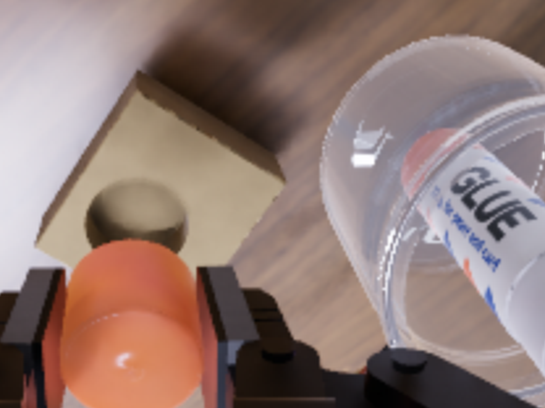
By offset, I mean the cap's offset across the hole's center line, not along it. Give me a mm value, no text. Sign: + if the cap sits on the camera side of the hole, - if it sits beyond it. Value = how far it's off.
8.0
